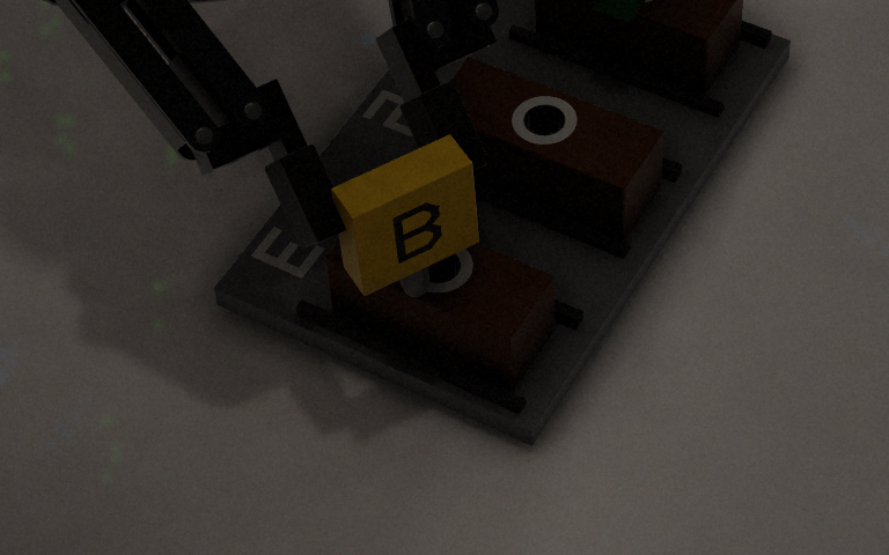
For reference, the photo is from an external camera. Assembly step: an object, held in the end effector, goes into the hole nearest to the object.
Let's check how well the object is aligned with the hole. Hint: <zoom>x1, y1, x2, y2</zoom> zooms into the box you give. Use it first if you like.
<zoom>310, 180, 490, 360</zoom>
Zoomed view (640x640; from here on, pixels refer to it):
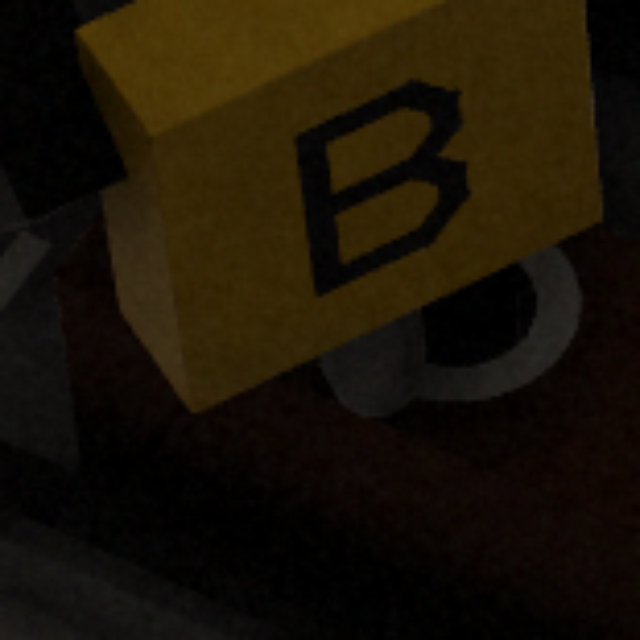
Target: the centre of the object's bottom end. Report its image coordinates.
[377, 388]
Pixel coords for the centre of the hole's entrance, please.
[457, 305]
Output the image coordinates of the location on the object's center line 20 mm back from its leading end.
[349, 162]
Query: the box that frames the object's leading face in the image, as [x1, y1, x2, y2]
[331, 353, 422, 425]
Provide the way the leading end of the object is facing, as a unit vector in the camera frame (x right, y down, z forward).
[0.07, 0.62, 0.78]
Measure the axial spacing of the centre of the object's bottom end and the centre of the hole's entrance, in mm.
2
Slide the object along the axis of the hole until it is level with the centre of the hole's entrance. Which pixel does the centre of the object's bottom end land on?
[378, 407]
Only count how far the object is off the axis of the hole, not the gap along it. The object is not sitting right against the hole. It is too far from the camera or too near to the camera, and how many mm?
Too near to the camera, by 7 mm.
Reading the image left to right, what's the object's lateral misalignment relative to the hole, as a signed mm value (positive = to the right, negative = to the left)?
-5 mm
